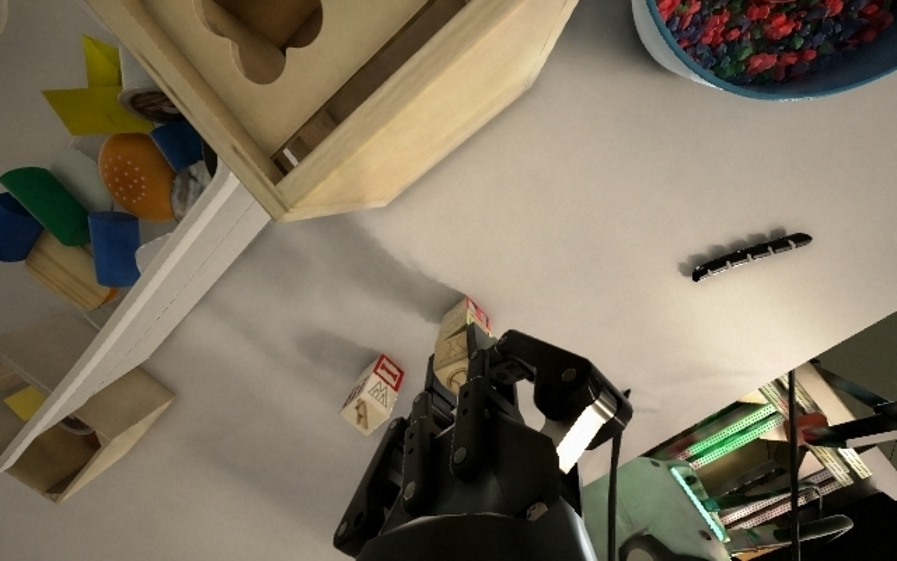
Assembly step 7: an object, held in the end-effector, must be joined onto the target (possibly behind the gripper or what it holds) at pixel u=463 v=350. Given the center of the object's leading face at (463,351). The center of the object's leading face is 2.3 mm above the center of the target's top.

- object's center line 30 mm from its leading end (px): (465,379)
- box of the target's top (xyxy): [433, 322, 493, 376]
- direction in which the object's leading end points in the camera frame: [0.01, -0.34, 0.94]
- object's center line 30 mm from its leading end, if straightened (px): (462,377)
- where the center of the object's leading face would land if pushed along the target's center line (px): (463,349)
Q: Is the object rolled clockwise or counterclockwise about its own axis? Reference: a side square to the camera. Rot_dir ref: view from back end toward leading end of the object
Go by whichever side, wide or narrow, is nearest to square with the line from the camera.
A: counterclockwise
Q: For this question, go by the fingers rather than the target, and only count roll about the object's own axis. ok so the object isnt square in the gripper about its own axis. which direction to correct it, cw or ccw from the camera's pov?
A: ccw
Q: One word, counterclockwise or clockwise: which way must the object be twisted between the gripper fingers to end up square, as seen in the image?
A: counterclockwise
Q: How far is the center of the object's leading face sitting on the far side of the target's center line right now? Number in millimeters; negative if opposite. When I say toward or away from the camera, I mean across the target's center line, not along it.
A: -0.4
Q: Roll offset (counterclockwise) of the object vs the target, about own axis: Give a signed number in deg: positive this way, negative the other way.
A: -14.2
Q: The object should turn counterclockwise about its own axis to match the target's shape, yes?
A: yes
